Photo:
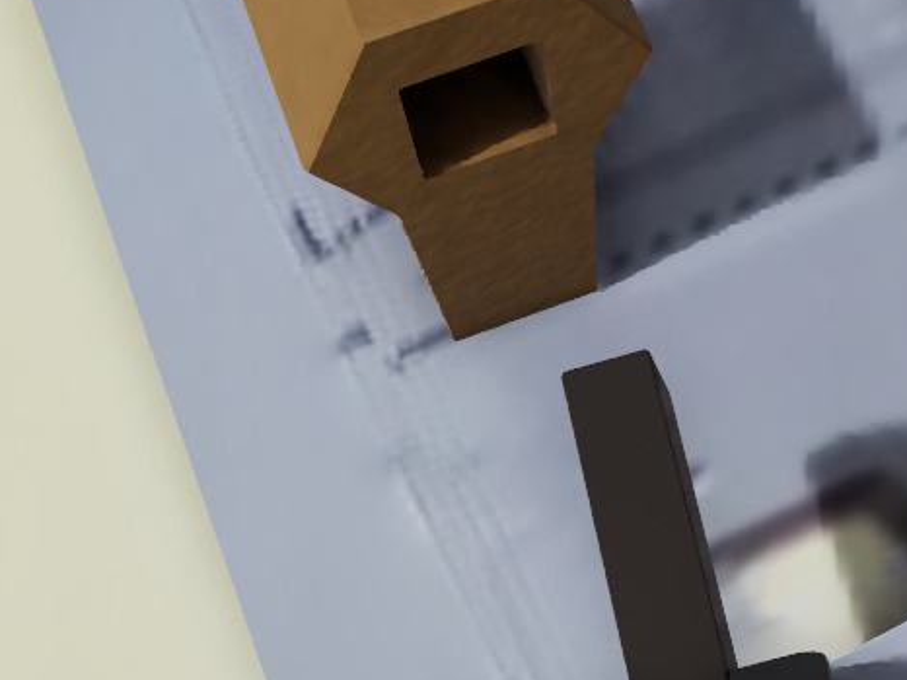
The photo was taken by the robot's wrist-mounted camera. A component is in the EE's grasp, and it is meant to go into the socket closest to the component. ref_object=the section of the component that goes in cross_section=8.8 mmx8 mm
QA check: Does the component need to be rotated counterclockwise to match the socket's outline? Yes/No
No
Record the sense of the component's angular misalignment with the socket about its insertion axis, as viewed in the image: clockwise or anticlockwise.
anticlockwise
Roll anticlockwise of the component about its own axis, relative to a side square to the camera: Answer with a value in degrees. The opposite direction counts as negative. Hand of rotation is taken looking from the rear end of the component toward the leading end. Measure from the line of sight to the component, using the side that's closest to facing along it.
+7.7
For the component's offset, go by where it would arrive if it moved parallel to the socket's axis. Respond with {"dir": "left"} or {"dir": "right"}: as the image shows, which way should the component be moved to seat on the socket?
{"dir": "left"}
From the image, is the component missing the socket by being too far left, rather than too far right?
No
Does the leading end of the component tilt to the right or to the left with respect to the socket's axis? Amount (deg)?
right, 9.2 deg
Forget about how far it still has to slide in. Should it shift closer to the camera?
Yes
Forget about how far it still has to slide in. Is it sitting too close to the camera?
No
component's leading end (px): [615, 380]
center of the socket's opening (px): [481, 112]
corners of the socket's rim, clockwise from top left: [397, 89], [542, 39], [557, 133], [424, 180]
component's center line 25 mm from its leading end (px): [675, 654]
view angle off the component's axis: 62.8 deg
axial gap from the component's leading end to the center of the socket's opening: 28.7 mm
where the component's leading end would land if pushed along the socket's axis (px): [506, 119]
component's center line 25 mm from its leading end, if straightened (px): [724, 640]
